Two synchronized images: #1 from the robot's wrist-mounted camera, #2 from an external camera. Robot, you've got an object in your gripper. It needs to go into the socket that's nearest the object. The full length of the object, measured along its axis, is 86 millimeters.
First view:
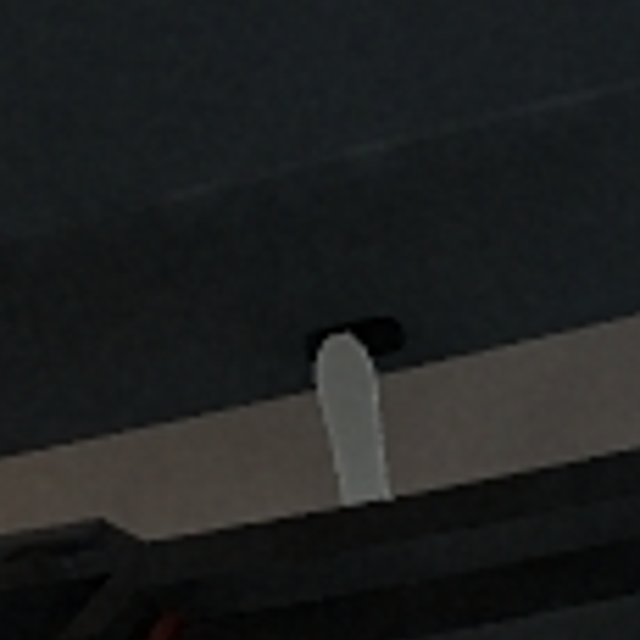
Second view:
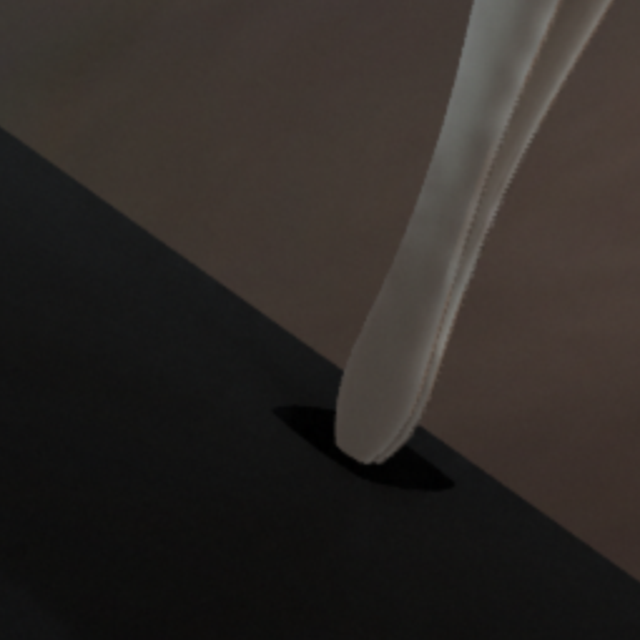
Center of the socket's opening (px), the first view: x=354, y=342
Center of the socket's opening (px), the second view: x=364, y=447
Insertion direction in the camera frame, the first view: [-0.15, -0.86, 0.49]
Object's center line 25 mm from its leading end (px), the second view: x=503, y=92
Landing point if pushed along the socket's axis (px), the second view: x=358, y=456
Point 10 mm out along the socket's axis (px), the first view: x=368, y=426
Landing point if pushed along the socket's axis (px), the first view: x=338, y=338
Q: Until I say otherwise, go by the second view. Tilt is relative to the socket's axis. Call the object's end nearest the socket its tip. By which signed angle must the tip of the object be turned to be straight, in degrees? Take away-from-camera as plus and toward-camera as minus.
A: -2°
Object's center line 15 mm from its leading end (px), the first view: x=361, y=464
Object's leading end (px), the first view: x=338, y=340
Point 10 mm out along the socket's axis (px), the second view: x=429, y=312
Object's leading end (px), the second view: x=359, y=453
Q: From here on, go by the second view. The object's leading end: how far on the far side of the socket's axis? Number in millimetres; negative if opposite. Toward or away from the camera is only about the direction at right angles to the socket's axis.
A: -2.3
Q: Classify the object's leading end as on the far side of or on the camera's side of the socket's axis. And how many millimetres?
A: Camera's side, 2.3 mm
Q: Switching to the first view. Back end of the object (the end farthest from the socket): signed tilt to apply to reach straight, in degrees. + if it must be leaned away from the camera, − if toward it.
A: 4°
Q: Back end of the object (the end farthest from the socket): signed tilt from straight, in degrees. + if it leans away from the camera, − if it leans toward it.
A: -4°
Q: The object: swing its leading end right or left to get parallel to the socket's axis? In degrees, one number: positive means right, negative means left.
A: 1
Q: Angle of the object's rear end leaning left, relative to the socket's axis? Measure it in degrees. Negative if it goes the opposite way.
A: -1
